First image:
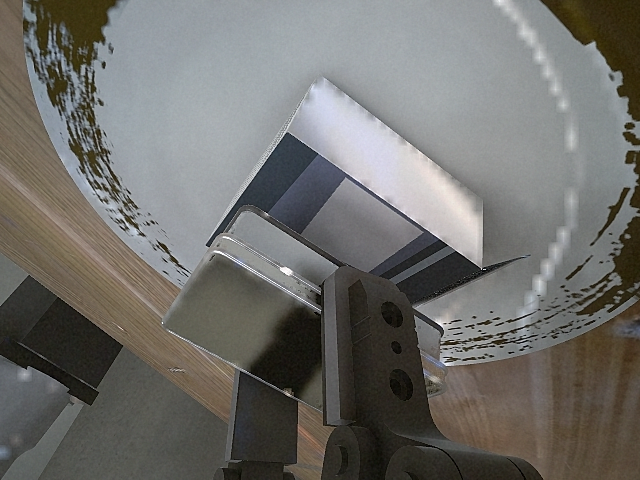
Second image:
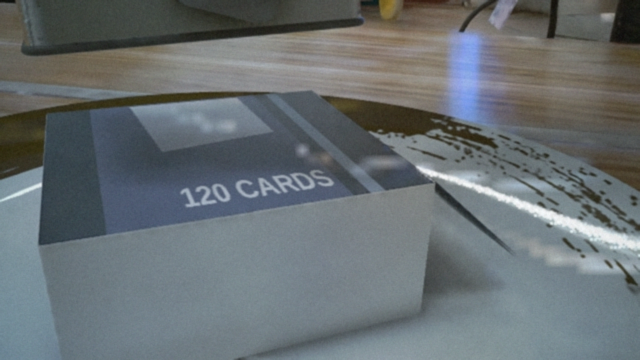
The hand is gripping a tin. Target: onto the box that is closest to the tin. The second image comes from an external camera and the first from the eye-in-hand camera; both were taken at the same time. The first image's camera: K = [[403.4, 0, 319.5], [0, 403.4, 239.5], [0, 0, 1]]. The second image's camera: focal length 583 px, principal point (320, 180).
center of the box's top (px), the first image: (329, 257)
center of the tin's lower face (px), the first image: (311, 303)
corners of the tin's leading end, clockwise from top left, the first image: (246, 198), (450, 330), (355, 375), (190, 280)
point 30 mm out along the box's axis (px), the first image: (307, 323)
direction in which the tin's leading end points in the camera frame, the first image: [0.25, -0.68, 0.69]
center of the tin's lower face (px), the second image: (190, 28)
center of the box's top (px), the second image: (219, 142)
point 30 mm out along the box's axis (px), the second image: (213, 23)
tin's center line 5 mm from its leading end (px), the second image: (187, 7)
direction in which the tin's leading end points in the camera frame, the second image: [0.04, 0.93, 0.37]
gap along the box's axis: 27.5 mm
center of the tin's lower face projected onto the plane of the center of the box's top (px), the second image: (196, 134)
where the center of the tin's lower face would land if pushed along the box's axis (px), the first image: (331, 242)

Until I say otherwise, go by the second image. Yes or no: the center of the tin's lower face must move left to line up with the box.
no

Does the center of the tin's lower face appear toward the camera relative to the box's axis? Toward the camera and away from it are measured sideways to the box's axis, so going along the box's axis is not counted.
no

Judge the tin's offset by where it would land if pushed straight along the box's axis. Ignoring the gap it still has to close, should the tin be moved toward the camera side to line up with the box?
Yes

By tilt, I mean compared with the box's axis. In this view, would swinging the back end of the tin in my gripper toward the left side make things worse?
Yes

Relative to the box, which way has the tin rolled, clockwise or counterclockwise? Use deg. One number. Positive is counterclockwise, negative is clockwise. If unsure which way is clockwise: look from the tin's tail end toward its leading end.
2

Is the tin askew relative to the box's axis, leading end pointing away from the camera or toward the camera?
toward

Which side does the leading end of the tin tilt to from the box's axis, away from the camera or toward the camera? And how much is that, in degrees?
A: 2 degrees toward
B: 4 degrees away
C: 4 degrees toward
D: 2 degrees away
C

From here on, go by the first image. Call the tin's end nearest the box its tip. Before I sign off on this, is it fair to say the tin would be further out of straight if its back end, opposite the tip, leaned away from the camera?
No

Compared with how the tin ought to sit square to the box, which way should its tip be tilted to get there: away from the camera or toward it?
Toward it
